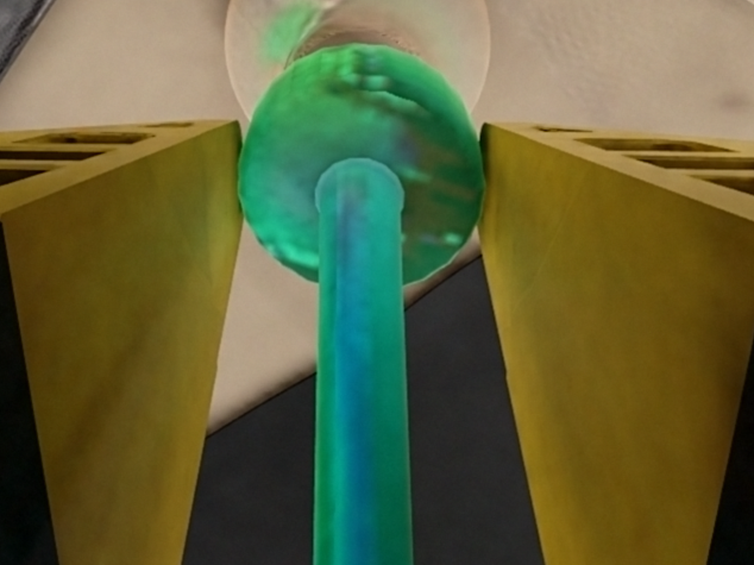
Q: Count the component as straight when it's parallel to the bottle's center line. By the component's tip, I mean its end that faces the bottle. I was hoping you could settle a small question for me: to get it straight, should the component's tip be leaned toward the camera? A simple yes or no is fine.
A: No
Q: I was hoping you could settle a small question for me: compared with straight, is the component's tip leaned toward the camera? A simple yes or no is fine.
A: Yes
